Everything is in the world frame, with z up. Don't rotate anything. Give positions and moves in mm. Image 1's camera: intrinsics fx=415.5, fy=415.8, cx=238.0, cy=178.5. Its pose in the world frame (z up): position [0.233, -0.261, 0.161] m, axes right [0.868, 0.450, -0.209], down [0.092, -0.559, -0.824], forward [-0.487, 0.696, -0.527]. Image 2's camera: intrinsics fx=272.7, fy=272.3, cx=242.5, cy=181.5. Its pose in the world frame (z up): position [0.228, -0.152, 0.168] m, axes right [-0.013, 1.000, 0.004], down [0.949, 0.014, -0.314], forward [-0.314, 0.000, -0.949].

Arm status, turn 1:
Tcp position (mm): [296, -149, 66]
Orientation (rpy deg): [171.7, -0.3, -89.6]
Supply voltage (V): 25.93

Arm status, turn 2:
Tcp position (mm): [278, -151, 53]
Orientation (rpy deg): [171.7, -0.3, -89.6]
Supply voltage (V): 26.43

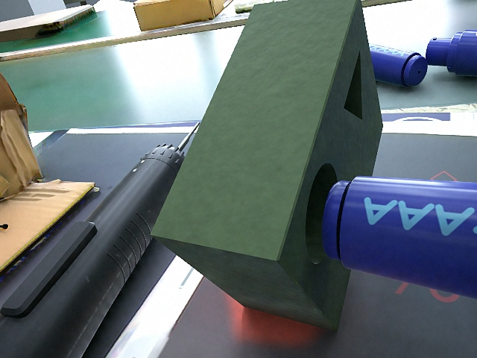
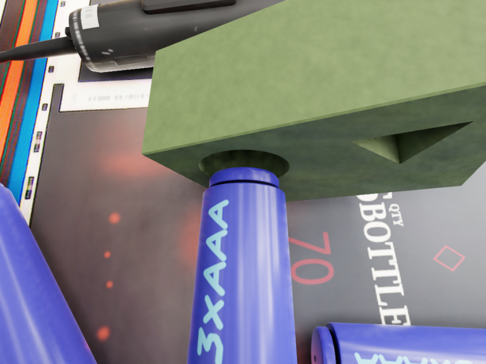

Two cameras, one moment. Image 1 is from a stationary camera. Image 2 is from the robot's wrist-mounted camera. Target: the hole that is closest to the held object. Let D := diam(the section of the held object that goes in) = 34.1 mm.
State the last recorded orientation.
[171.7, -0.3, -89.6]
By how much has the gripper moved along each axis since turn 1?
[-18, -2, -13]
